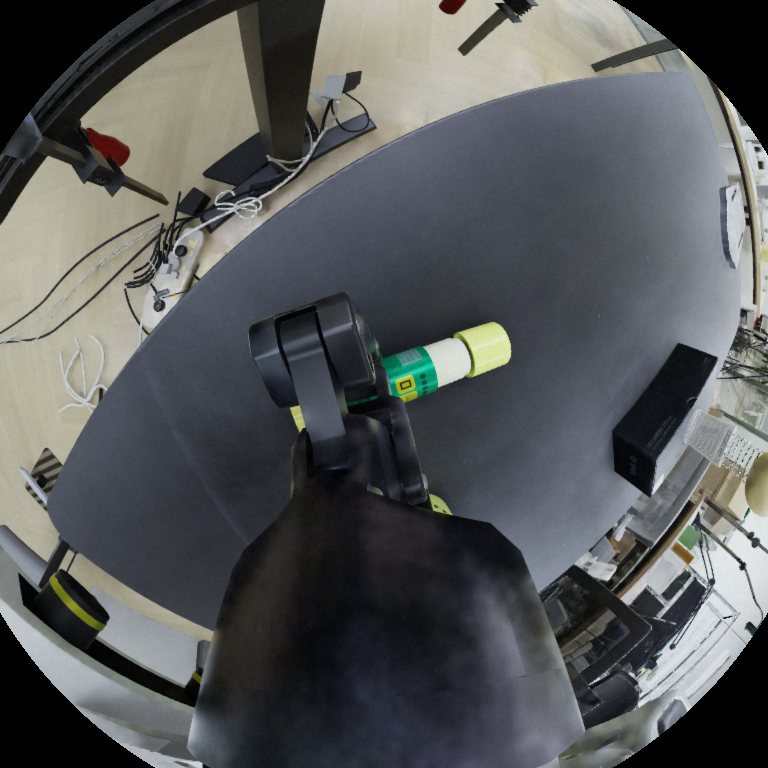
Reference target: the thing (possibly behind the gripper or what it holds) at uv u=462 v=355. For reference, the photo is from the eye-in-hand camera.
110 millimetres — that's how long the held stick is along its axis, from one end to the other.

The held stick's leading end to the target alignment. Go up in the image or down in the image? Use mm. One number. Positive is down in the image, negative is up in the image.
0.1
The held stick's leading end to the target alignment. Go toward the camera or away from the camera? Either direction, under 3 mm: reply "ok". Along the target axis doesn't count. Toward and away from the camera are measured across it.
ok
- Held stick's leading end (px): [461, 355]
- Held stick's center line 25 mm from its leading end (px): [426, 368]
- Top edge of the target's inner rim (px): [455, 335]
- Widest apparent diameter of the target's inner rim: 42 px
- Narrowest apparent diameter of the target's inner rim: 17 px
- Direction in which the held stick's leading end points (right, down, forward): [0.93, -0.34, 0.16]
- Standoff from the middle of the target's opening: 1.8 mm
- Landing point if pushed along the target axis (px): [463, 355]
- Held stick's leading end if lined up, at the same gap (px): [460, 356]
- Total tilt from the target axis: 1°
